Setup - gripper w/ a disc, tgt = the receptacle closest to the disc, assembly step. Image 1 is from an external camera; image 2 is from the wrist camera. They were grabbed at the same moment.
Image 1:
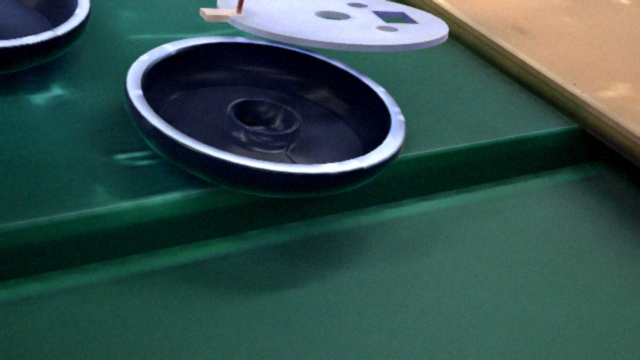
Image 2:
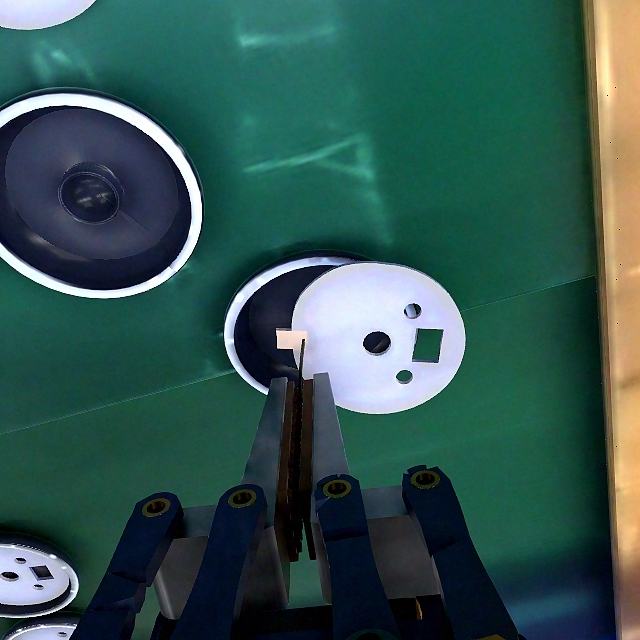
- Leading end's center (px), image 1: (324, 22)
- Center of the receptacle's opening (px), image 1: (268, 98)
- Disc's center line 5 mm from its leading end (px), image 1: (326, 1)
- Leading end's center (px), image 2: (370, 342)
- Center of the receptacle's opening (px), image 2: (321, 337)
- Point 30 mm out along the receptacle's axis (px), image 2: (328, 399)
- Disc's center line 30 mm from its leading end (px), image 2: (378, 396)
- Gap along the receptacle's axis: 15.7 mm
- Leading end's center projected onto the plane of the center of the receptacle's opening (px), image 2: (364, 311)
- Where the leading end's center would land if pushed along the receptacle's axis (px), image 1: (312, 80)

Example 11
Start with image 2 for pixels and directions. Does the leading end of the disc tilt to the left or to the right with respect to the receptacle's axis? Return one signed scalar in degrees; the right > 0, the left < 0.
+1

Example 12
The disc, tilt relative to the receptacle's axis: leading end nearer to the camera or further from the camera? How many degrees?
Further, 11°

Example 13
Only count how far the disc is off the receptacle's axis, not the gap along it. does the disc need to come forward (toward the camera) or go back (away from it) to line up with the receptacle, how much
back, 8.4 mm

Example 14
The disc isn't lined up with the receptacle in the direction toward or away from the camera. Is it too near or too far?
Too near

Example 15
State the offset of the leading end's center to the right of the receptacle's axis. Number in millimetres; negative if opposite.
+15.4
